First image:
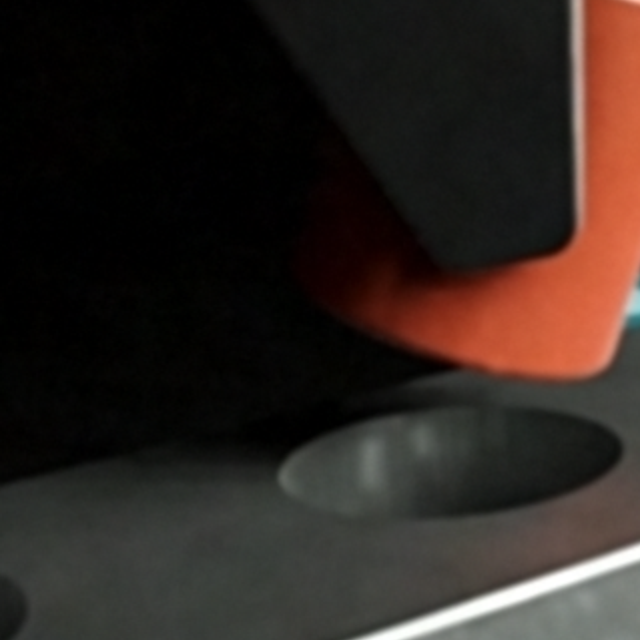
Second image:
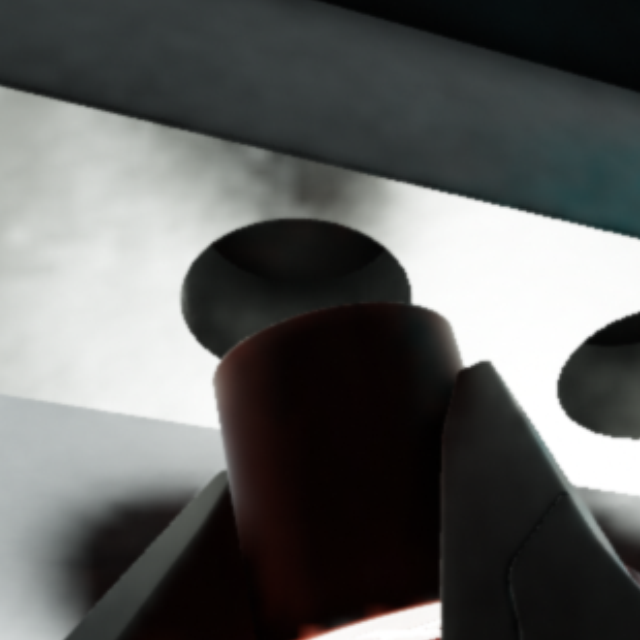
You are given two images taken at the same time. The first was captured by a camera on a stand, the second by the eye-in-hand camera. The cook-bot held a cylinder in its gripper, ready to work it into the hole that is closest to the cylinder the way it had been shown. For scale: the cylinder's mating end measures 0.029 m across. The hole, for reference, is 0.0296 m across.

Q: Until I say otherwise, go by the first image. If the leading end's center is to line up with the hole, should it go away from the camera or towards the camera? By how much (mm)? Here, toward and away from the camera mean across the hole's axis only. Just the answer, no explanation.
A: 5.4 mm towards
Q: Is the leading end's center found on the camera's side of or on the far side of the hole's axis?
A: far side
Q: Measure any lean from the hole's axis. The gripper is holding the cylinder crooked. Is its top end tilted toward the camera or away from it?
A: toward
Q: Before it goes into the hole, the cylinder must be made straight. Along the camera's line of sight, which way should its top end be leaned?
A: Away from the camera
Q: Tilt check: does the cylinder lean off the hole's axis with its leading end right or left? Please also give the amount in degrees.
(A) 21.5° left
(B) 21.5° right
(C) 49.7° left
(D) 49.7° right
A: A
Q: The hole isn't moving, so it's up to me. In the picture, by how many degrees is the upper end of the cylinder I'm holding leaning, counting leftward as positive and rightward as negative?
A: -21.5°
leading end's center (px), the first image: [450, 315]
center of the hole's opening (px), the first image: [451, 458]
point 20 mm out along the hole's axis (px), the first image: [432, 228]
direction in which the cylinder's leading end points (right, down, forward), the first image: [-0.31, 0.89, 0.34]
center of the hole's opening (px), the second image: [297, 305]
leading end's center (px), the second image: [334, 354]
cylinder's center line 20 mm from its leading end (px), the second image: [371, 519]
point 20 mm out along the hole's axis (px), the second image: [293, 429]
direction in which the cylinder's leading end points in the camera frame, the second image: [-0.24, -0.85, 0.46]
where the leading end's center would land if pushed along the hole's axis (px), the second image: [333, 289]
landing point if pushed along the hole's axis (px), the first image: [461, 438]
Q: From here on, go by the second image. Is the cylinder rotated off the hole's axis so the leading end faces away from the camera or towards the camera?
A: towards
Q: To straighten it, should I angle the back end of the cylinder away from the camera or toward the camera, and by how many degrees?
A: Toward the camera, 18.6 degrees
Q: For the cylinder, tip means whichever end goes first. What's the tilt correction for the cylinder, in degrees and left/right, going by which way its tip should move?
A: 11.7° right
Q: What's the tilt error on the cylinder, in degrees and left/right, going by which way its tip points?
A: 11.7° left
